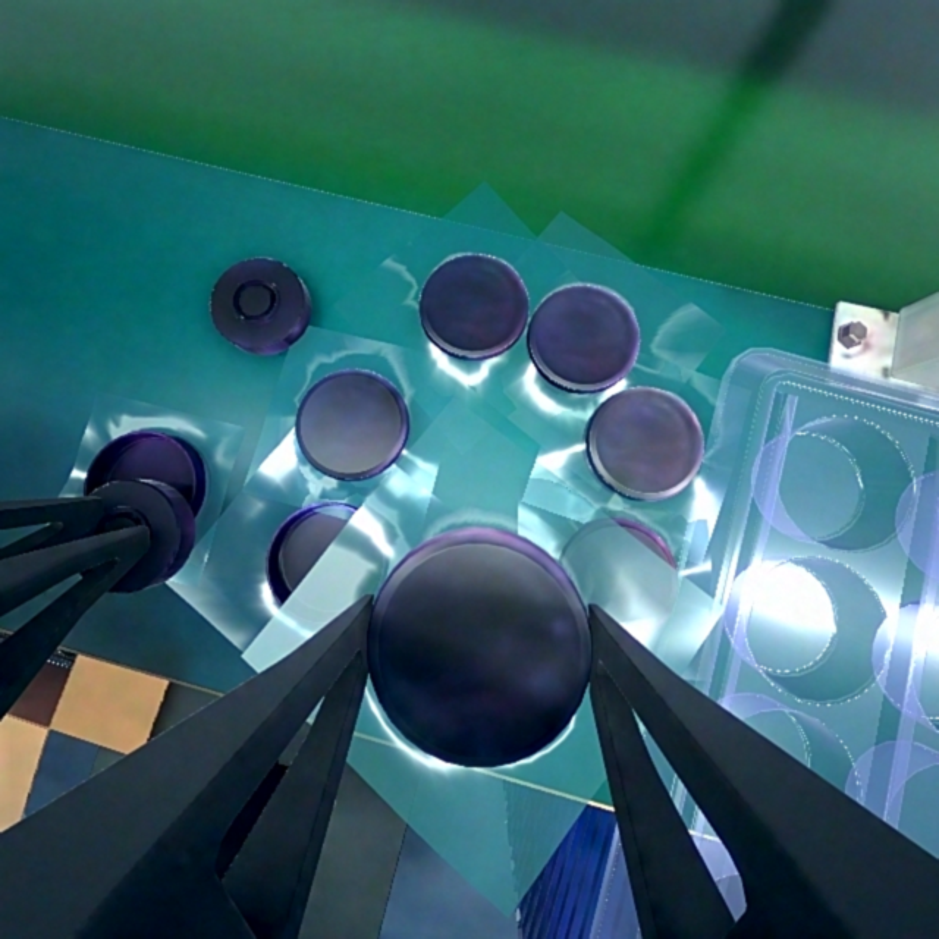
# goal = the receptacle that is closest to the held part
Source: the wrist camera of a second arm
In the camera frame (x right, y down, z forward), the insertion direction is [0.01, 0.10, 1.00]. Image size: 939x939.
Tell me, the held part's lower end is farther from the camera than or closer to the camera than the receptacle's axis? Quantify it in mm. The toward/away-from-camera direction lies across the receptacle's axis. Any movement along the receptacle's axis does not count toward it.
12 mm closer

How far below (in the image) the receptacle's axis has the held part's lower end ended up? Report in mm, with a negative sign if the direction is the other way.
25

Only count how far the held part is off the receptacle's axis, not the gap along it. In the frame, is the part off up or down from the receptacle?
down

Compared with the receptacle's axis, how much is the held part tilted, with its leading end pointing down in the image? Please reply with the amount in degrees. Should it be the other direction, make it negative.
-1.0

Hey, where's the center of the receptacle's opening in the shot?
[139, 486]

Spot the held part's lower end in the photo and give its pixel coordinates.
[145, 533]

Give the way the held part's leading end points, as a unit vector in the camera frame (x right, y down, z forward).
[0.01, 0.08, 1.00]

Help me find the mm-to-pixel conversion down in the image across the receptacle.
1.8

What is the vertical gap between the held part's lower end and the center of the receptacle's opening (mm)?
7

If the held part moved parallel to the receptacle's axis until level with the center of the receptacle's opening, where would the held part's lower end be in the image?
[157, 532]

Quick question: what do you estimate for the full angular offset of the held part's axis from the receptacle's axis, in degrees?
1.0
